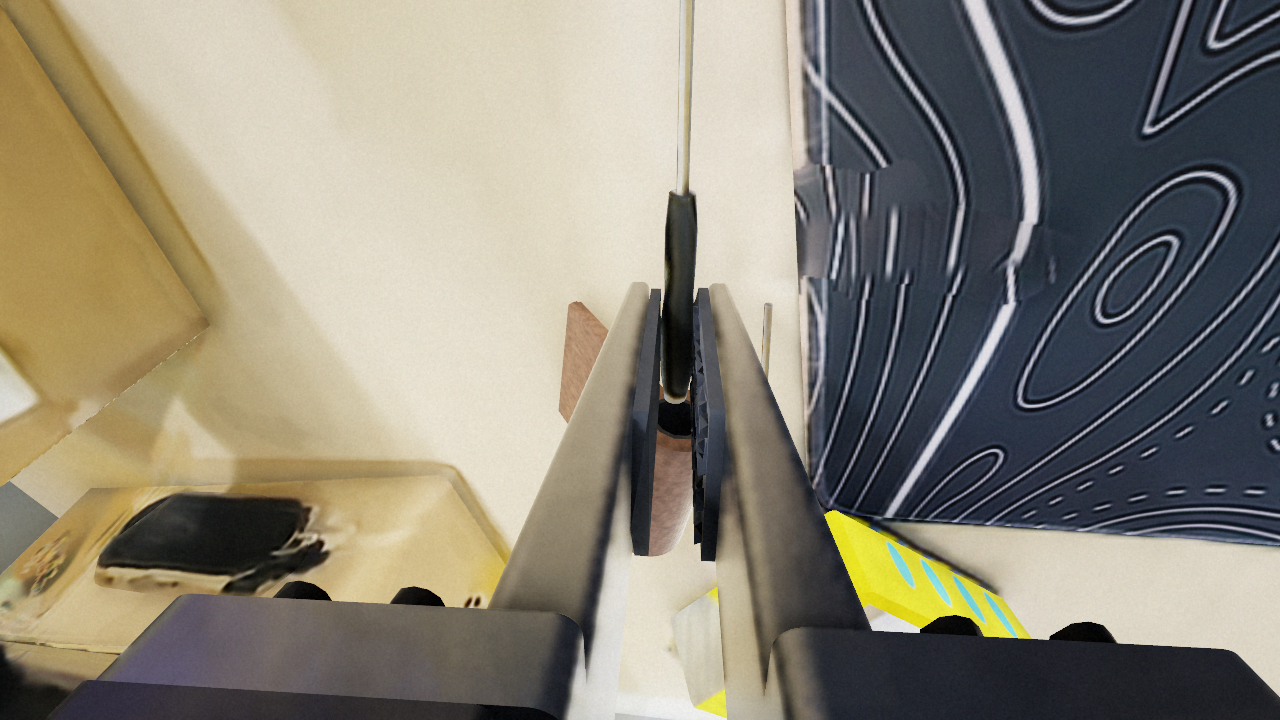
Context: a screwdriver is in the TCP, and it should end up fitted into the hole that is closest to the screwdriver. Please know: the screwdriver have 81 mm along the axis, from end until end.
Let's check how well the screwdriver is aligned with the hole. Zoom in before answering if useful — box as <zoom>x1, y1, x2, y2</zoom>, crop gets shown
<zoom>580, 290, 760, 470</zoom>
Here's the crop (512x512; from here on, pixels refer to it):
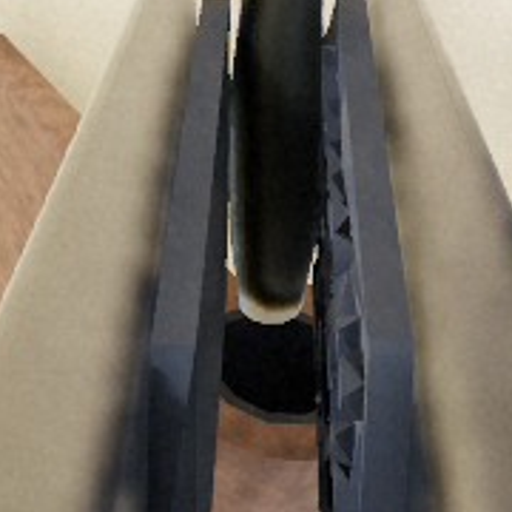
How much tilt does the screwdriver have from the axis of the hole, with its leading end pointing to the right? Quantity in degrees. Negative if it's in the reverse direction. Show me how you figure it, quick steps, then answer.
Leading end at (270, 303)
20 mm back along its center line: (277, 90)
If it were straight, that would be at (326, 103)
The difference has a component of 50.9 px to the left
At about 14.17 px/mm, that's 50.9 / 14.17 = 3.6 mm
Its tail end leans asin(3.6 / 20) = 10° that way, so its leading end points to the right
=> 10
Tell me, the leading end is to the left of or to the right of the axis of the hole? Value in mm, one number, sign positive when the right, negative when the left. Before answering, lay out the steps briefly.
Leading end at (270, 303), hole at (279, 362)
Gap along the axis ≈ 6.1 mm
Pushed straight in, it lands at (255, 355)
Its miss has a component of 24.3 px to the left
Scale that way ≈ 12.4 px/mm
Offset = 24.3 / 12.4 = 2.0 mm
=> -2.0
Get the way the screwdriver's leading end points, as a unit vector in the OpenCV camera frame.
[0.01, 0.79, 0.61]
